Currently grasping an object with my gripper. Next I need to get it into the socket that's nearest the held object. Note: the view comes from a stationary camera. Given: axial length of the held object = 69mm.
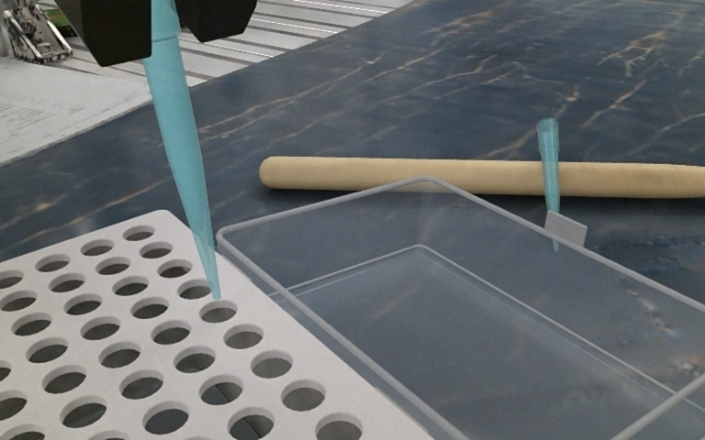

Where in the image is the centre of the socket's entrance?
(218, 310)

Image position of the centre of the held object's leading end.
(217, 298)

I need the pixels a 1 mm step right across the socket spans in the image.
4.9

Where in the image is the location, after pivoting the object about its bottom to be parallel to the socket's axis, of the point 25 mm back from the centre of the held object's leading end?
(200, 190)

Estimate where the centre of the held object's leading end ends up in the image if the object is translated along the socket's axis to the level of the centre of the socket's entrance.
(219, 310)

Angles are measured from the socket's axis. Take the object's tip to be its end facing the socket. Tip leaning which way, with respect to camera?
Toward the camera.

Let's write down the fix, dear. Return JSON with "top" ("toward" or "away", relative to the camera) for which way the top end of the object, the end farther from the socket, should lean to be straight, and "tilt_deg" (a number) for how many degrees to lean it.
{"top": "toward", "tilt_deg": 7}

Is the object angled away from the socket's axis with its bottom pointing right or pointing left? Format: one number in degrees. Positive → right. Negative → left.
4

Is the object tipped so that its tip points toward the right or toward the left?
Its tip points toward the right.
